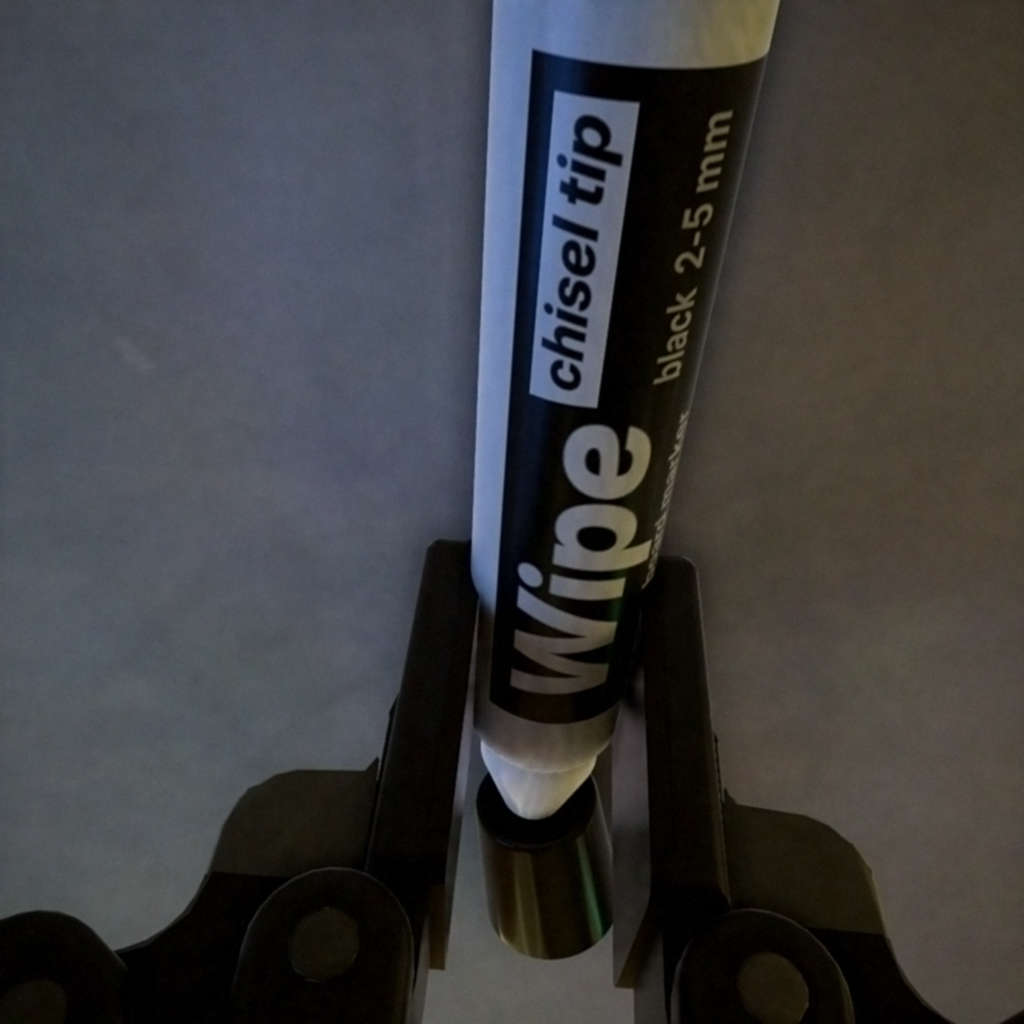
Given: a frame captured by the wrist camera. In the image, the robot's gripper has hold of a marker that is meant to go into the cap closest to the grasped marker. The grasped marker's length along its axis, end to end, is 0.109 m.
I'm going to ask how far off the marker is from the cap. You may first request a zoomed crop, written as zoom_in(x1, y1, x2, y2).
zoom_in(290, 550, 750, 1010)
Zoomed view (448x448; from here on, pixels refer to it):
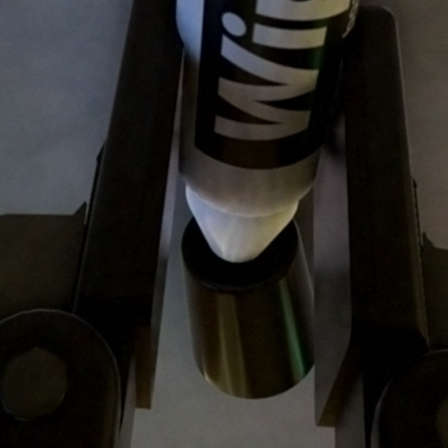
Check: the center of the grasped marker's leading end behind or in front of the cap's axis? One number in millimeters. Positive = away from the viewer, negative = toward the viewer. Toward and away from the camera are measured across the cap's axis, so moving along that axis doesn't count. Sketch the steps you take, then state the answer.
Leading end at [236, 235], cap at [239, 239]
Gap along the axis ≈ 1.8 mm
Pushed straight in, it lands at [238, 244]
Its miss has a component of 4.1 px toward the viewer
Scale that way ≈ 6.0 px/mm
Offset = 4.1 / 6.0 = 0.7 mm
So: -0.7
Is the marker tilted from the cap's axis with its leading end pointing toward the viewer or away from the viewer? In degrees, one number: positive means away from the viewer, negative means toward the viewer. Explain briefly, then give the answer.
Leading end at [236, 235]
30 mm back along its center line: [256, 83]
If it were straight, that would be at [207, 65]
The difference has a component of 21.0 px toward the viewer
At about 5.75 px/mm, that's 21.0 / 5.75 = 3.7 mm
Its rear end leans asin(3.7 / 30) = 7° that way, so its leading end points away from the viewer
So: 7
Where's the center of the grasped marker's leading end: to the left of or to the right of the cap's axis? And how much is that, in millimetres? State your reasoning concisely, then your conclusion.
Leading end at [236, 235], cap at [239, 239]
Gap along the axis ≈ 1.8 mm
Pushed straight in, it lands at [238, 244]
Its miss has a component of 1.9 px to the left
Scale that way ≈ 7.35 px/mm
Offset = 1.9 / 7.35 = 0.3 mm
So: left, 0.3 mm
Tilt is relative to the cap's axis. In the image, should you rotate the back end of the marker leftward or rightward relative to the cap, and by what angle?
Leftward, 10°
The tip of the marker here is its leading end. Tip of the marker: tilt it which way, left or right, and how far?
10° to the right
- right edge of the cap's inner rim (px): [292, 229]
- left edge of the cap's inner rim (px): [186, 249]
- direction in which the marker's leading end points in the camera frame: [-0.06, 0.77, 0.63]
